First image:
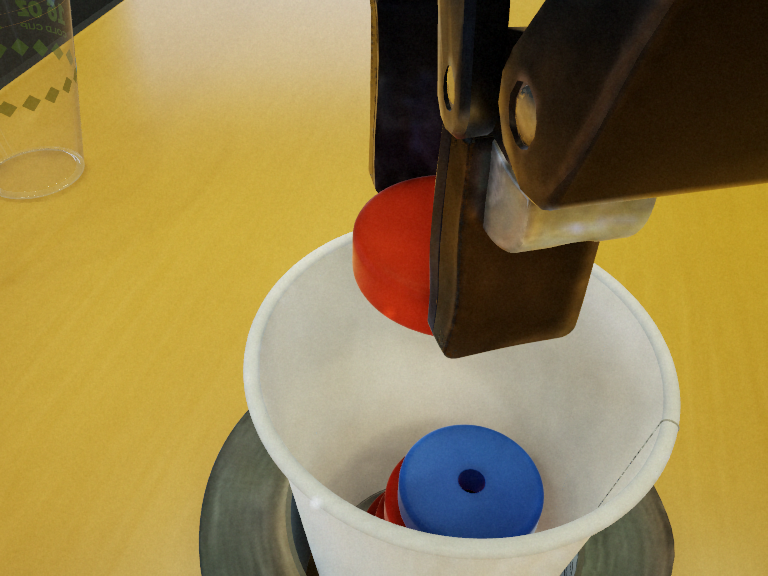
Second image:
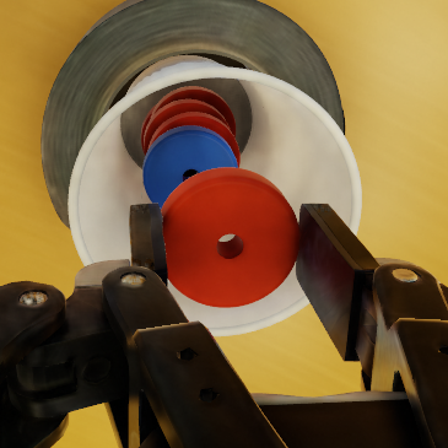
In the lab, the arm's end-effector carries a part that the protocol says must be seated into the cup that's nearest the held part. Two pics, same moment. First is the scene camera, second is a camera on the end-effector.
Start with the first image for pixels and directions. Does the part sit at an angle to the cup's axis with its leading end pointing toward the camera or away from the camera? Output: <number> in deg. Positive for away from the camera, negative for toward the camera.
-0.9

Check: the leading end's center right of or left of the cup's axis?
Left

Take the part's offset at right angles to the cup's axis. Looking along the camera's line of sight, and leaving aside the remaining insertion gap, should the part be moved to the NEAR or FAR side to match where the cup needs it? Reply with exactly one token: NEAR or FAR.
FAR

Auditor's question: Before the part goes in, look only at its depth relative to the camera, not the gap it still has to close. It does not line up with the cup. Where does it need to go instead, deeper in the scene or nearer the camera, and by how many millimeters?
Deeper in the scene, 2.7 mm

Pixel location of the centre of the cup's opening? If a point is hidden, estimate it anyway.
(461, 346)

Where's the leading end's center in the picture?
(453, 271)

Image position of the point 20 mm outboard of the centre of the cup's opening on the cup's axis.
(473, 274)

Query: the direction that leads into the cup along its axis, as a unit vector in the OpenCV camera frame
[-0.03, 0.74, 0.67]

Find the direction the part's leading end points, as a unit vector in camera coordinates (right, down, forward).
[-0.03, 0.75, 0.66]

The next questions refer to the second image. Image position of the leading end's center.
(223, 229)

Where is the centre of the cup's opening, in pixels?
(215, 211)

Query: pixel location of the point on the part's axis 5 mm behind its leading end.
(226, 238)

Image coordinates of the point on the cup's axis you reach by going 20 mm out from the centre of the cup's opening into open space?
(225, 241)

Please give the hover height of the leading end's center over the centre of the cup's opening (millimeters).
22.3

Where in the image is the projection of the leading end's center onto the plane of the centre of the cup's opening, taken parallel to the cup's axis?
(212, 198)

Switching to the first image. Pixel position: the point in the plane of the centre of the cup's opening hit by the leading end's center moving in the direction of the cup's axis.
(442, 353)

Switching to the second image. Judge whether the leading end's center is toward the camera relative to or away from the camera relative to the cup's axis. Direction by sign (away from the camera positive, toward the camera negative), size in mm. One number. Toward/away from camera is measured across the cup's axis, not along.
-4.6
